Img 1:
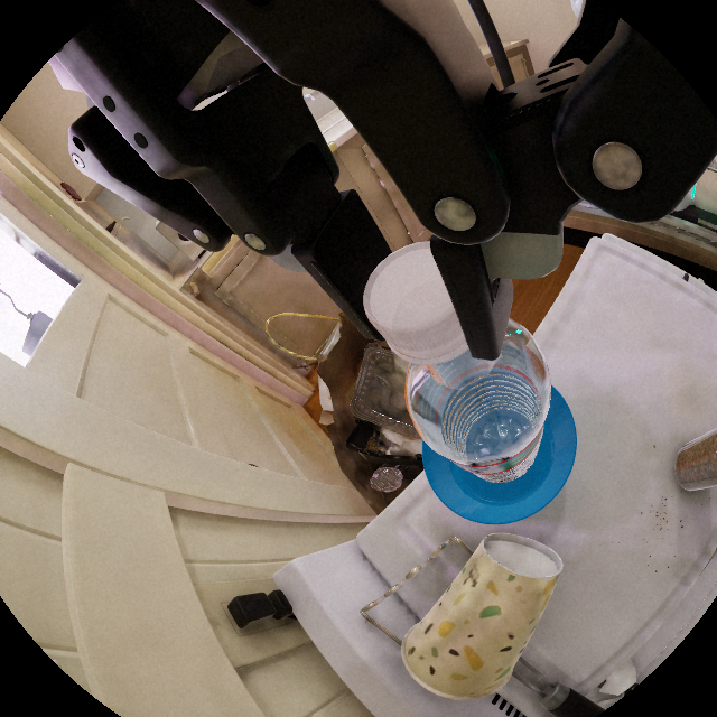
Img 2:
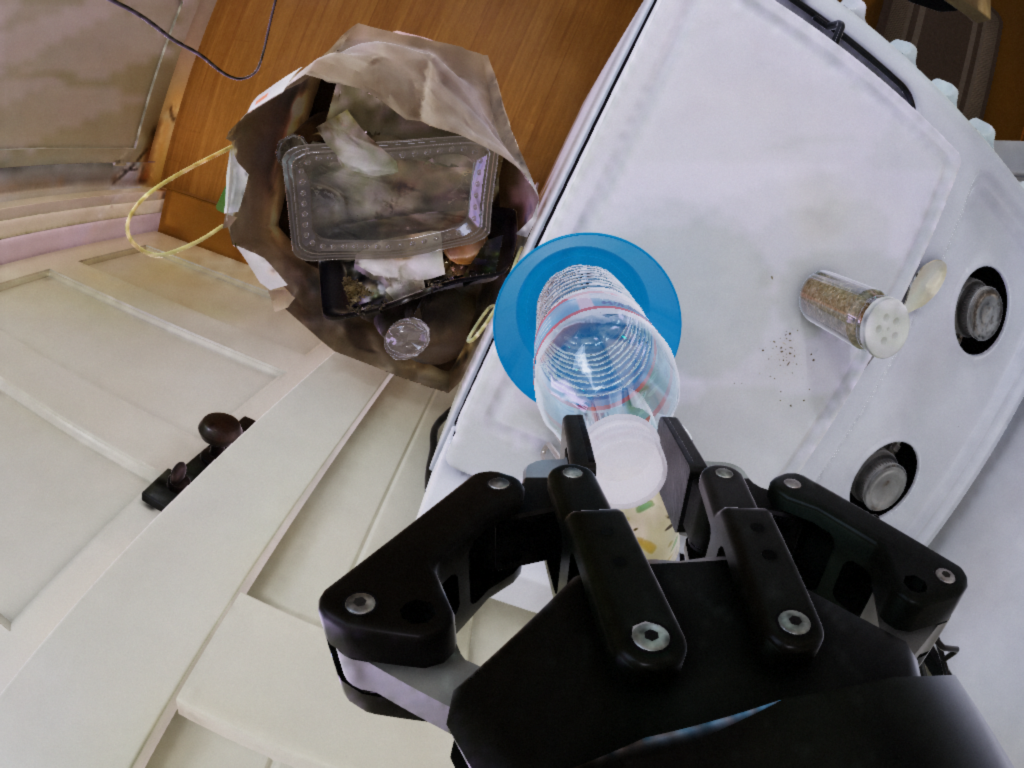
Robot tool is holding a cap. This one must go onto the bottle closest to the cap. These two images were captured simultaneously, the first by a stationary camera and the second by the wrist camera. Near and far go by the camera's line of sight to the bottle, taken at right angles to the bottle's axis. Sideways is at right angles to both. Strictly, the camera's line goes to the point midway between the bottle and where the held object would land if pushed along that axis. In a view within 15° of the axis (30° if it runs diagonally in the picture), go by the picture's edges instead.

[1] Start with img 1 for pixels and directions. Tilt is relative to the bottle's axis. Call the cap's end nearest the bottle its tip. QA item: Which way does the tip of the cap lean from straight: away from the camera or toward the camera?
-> The tip leans 2° away from the camera.

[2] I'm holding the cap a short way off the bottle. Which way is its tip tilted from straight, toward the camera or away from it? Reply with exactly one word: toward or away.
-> away

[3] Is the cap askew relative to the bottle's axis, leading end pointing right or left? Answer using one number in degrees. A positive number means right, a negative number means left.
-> 1

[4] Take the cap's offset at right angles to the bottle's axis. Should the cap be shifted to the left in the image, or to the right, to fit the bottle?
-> It should be shifted to the right.

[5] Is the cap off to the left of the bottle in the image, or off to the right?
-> It's off to the left.

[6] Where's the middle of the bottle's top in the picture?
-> (450, 326)

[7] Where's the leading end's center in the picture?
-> (433, 315)

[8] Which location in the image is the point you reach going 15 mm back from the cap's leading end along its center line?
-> (412, 281)

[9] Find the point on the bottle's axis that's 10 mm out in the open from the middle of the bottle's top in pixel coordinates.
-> (441, 305)

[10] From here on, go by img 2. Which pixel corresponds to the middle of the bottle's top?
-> (624, 438)

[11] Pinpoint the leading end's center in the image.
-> (619, 451)

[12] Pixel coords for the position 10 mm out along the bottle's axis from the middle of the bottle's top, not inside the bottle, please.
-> (629, 452)

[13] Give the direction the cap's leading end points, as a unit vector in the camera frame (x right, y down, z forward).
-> [0.04, -0.40, 0.92]

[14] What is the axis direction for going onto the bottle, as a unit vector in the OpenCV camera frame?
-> [0.04, -0.36, 0.93]

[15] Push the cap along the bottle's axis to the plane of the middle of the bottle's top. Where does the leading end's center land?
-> (616, 442)

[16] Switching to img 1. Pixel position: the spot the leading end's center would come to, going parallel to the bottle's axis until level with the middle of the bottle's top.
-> (440, 329)

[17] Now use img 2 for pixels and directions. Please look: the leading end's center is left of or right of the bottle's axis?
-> left
